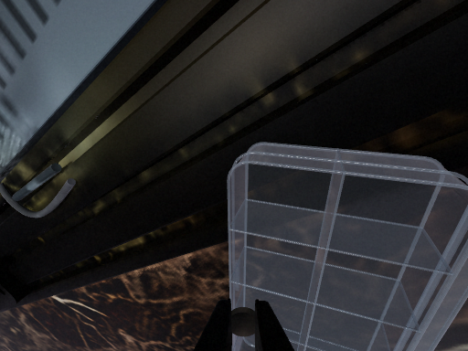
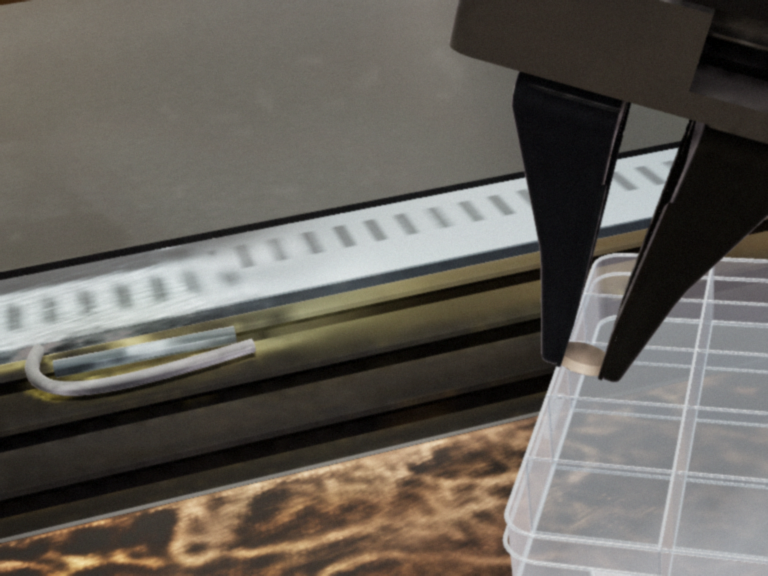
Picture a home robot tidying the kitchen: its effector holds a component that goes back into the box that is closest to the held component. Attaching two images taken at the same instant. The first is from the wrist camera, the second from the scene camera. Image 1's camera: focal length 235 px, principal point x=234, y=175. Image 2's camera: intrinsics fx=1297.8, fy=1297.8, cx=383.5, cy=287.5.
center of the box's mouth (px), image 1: x=268, y=314
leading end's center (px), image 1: x=243, y=316
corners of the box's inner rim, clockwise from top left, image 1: x=231, y=282, x=313, y=304, x=304, y=345, x=231, y=321
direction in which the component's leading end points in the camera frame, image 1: [0.05, -0.29, 0.96]
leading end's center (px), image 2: x=580, y=367
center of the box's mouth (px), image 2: x=623, y=372
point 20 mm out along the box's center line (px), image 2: x=622, y=296
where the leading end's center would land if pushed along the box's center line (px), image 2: x=580, y=375
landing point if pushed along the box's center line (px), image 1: x=244, y=311
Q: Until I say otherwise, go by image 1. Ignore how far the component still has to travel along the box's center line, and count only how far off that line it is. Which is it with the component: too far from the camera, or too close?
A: Too far from the camera, 4 mm.
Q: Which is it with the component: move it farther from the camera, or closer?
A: Move it closer to the camera, 4 mm.
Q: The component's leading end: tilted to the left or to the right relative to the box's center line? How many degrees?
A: 13° left
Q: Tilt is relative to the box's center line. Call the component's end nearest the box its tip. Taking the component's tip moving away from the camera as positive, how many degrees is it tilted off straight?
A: 11°
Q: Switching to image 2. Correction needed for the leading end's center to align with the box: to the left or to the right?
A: right
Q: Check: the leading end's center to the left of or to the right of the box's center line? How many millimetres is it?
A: 10 mm left
